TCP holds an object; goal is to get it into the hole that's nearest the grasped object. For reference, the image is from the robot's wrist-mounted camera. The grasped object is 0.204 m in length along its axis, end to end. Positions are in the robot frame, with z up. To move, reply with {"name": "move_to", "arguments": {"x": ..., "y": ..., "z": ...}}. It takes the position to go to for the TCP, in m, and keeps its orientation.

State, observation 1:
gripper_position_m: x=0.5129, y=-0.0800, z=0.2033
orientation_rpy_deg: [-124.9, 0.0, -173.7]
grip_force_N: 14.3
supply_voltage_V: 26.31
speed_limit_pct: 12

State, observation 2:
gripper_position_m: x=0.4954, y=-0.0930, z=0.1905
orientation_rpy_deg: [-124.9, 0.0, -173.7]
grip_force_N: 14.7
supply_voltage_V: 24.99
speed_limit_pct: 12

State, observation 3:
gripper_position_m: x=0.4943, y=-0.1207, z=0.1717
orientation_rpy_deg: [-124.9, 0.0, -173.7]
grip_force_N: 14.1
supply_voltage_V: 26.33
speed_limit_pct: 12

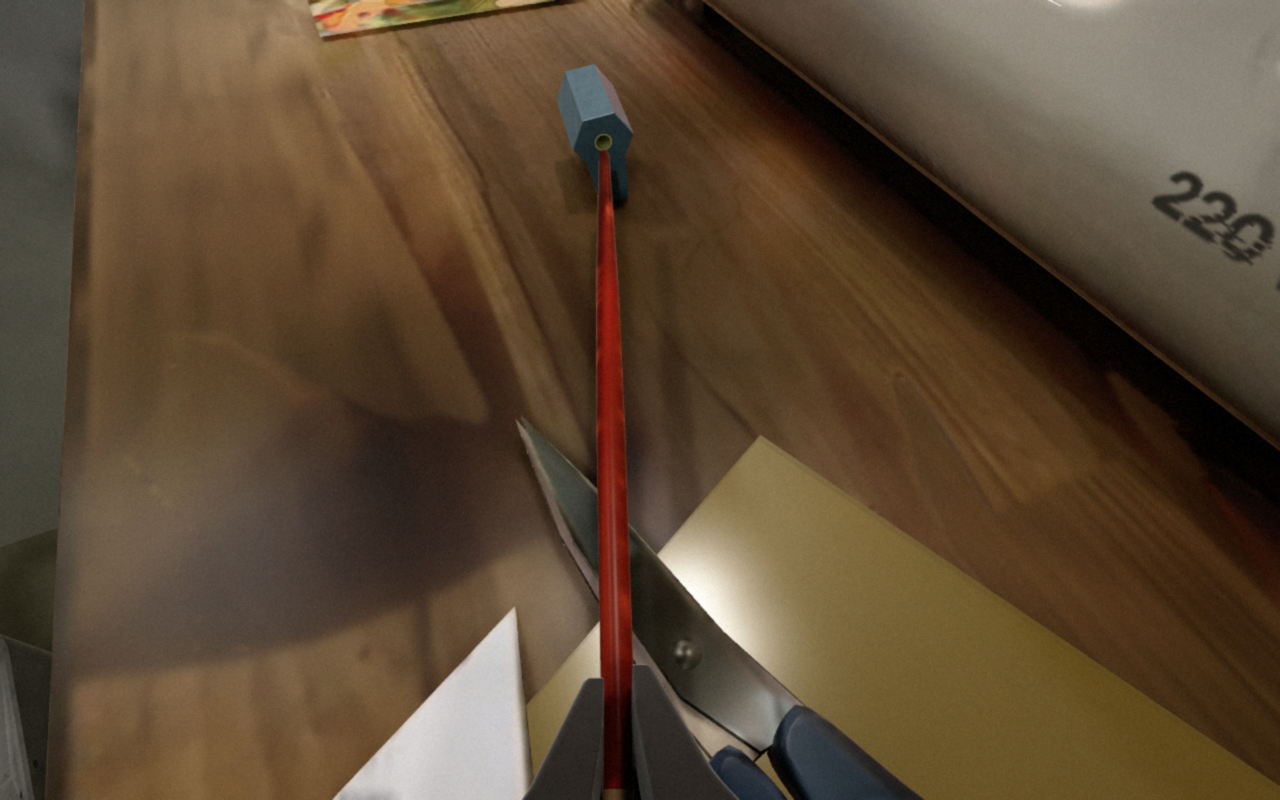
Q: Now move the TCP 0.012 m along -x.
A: {"name": "move_to", "arguments": {"x": 0.4823, "y": -0.1207, "z": 0.1717}}

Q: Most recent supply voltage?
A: 26.33 V
